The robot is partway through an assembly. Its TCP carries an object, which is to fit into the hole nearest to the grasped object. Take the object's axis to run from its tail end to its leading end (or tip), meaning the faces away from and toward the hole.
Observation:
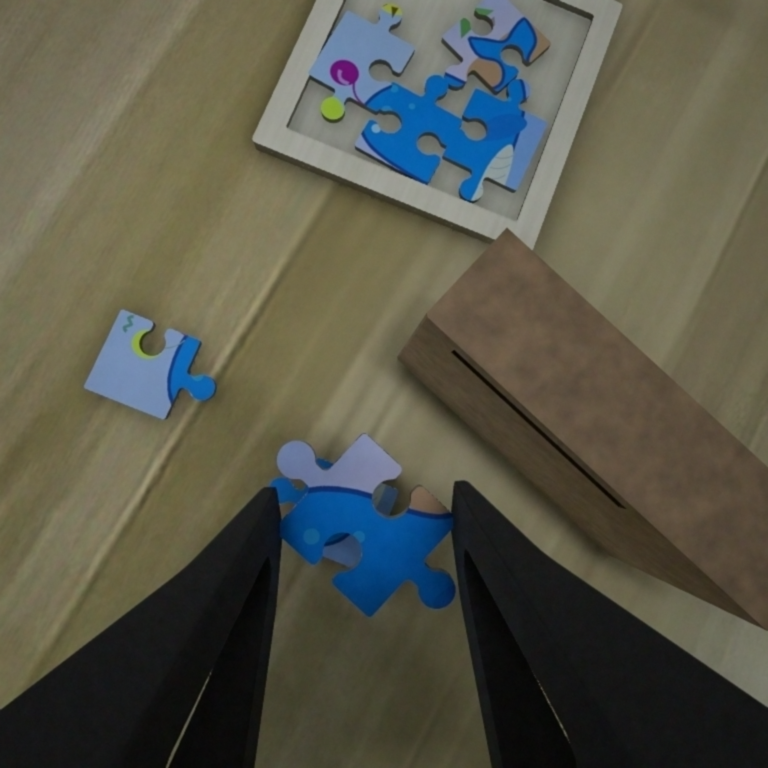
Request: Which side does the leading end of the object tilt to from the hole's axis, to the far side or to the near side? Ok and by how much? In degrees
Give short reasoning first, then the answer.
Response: Leading end at (411, 475)
30 mm back along its center line: (323, 571)
If it were straight, that would be at (322, 576)
The difference has a component of 3.0 px to the far side
At about 1.12 px/mm, that's 3.0 / 1.12 = 2.7 mm
Its tail end leans asin(2.7 / 30) = 5° that way, so its leading end points to the near side
Final answer: Near side, 5°
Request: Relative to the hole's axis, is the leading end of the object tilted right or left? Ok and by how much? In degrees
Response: Right, 1°
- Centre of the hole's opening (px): (537, 429)
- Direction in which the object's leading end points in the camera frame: [0.68, -0.73, 0.03]
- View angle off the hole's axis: 75°
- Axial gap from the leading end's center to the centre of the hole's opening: 27.8 mm
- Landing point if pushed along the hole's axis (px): (489, 388)
